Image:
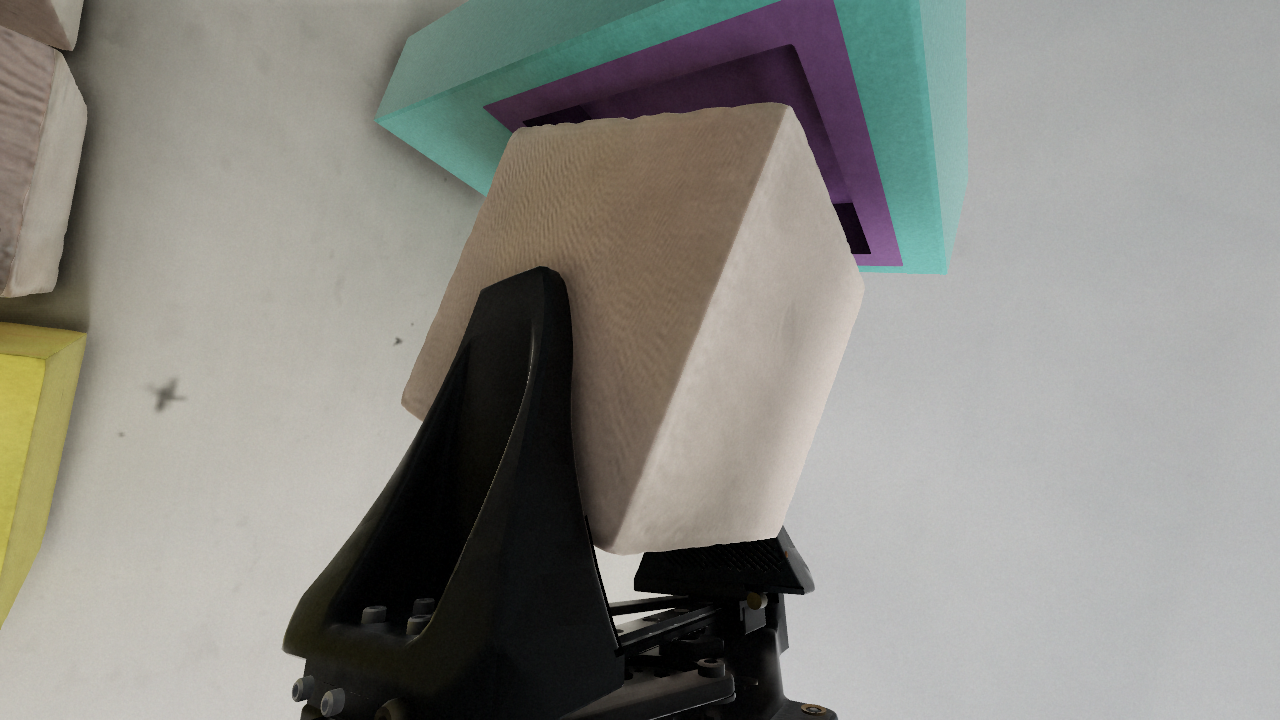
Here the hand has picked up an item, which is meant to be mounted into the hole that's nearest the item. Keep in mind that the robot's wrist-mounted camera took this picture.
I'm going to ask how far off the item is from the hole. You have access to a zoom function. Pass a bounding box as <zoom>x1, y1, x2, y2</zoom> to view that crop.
<zoom>340, 0, 1060, 720</zoom>
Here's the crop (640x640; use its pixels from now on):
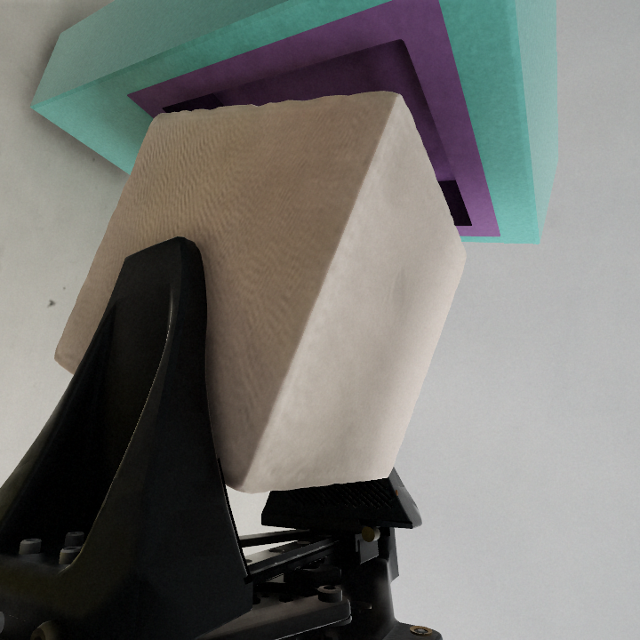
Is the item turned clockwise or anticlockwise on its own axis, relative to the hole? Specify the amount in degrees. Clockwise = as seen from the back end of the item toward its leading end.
1 degree clockwise
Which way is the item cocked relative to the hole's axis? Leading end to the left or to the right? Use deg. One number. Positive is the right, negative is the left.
4
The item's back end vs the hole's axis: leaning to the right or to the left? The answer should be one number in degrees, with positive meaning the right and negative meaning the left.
-4
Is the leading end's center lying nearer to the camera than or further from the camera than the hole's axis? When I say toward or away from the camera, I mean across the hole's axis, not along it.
nearer
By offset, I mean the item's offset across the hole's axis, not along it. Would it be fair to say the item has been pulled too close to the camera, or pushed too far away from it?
pulled
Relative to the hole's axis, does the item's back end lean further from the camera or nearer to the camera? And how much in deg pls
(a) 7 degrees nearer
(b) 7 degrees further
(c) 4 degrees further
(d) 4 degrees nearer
c
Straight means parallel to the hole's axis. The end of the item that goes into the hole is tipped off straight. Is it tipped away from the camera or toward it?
toward
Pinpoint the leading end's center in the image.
[321, 187]
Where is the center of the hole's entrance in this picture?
[324, 169]
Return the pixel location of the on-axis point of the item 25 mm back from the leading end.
[293, 258]
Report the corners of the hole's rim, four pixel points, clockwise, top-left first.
[159, 106], [403, 38], [473, 226], [290, 224]
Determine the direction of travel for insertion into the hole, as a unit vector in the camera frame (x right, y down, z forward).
[0.29, -0.95, 0.13]
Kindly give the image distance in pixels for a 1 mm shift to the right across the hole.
2.9
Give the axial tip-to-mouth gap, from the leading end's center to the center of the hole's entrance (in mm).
9.4
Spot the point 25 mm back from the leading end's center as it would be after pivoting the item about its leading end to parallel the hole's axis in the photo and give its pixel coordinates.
[299, 259]
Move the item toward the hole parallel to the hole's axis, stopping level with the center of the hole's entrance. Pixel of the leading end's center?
[329, 160]
